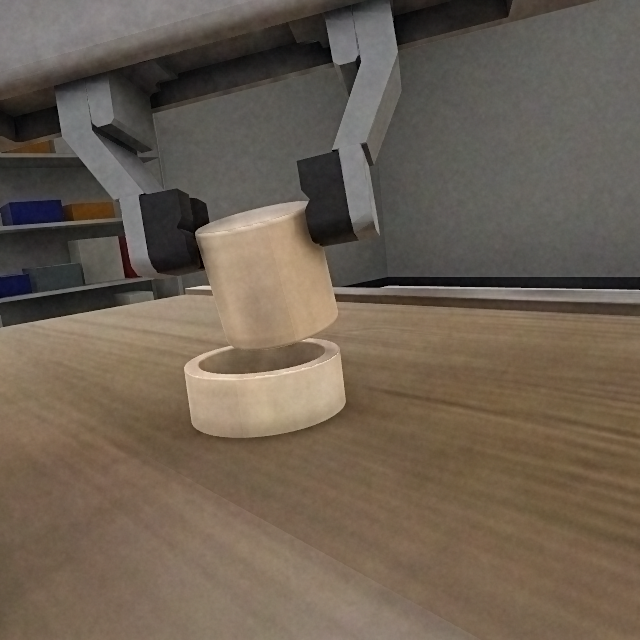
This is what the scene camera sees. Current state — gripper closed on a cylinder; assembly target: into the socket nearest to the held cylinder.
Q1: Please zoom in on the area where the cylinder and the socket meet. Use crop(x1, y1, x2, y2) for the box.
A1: crop(130, 150, 440, 460)
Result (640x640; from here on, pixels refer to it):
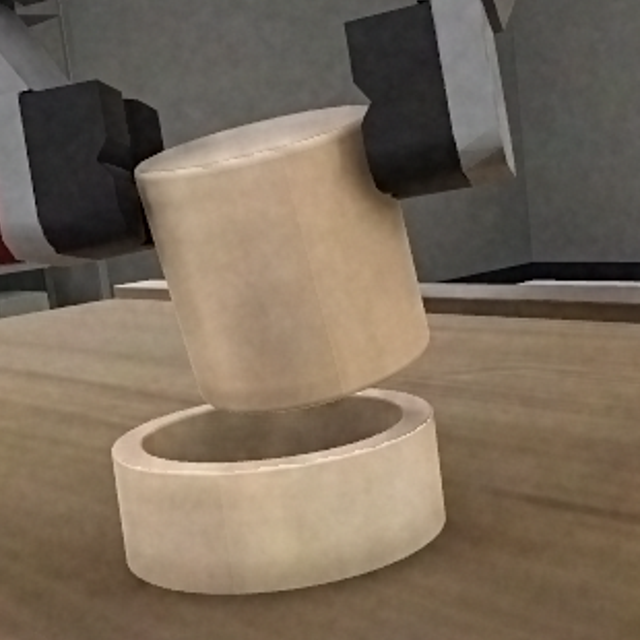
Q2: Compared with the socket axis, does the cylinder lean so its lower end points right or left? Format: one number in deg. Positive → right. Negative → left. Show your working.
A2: Lower end at (316, 365)
20 mm back along its center line: (275, 210)
If it were straight, that would be at (297, 203)
The difference has a component of 23.1 px left
At about 8.37 px/mm, that's 23.1 / 8.37 = 2.8 mm
Its tail end leans asin(2.8 / 20) = 8° that way, so its lower end points right
Answer: 8
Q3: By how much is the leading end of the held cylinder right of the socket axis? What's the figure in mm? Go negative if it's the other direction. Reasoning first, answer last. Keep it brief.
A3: Lower end at (316, 365), socket at (274, 425)
Gap along the axis ≈ 7.2 mm
Pushed straight in, it lands at (322, 421)
Its miss has a component of 49.0 px right
Scale that way ≈ 8.01 px/mm
Offset = 49.0 / 8.01 = 6.1 mm
Answer: 6.1
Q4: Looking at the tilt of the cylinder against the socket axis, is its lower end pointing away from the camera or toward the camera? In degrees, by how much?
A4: Away, 9°
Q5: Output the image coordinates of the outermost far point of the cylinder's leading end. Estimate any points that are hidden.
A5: (307, 332)
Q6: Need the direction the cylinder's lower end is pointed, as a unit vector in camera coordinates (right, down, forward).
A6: [0.22, 0.92, 0.32]
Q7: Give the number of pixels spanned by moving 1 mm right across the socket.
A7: 8.0
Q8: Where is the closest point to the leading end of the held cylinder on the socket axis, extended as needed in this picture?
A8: (267, 369)
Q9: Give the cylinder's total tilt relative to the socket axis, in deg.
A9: 12°
